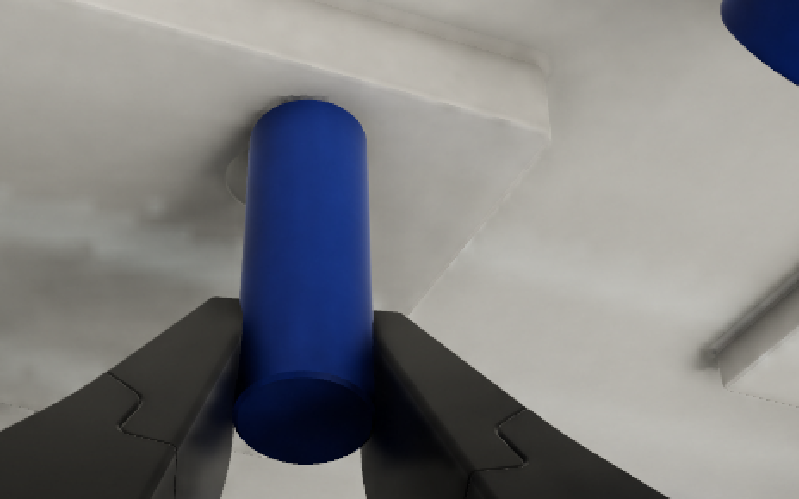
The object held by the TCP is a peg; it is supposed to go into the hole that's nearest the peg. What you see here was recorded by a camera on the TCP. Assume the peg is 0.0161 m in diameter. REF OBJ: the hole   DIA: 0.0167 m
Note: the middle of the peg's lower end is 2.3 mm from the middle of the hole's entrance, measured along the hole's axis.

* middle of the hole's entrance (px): [284, 180]
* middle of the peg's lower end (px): [308, 143]
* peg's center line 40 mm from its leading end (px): [305, 361]
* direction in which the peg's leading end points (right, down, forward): [0.05, -0.66, 0.75]
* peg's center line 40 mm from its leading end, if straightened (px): [302, 397]
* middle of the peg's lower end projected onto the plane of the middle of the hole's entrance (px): [308, 131]
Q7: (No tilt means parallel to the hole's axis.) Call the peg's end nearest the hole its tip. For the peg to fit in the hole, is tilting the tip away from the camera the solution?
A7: No
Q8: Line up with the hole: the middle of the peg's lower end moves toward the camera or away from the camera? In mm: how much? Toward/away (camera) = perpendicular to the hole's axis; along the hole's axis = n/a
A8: away, 10.9 mm
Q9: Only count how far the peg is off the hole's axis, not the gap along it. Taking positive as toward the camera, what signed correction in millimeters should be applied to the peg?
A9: -10.9 mm
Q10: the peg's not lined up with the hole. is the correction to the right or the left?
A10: to the left
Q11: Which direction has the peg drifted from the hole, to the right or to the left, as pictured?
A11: It has drifted to the right.
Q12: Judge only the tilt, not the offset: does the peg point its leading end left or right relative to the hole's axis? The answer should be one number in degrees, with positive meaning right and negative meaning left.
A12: 0
